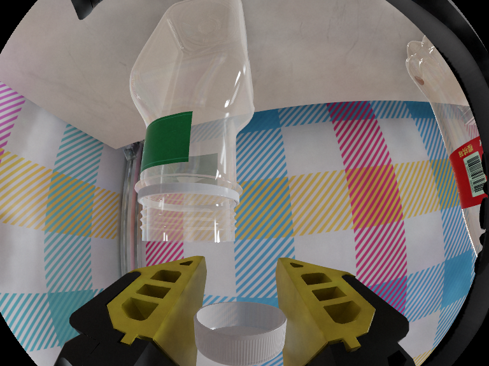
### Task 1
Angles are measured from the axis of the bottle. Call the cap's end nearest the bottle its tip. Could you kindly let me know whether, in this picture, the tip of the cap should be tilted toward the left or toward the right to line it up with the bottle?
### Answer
The tip should be tilted toward the left.

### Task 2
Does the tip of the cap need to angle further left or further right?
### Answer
Further left

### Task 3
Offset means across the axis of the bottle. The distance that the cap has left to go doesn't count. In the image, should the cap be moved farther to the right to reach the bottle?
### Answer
No
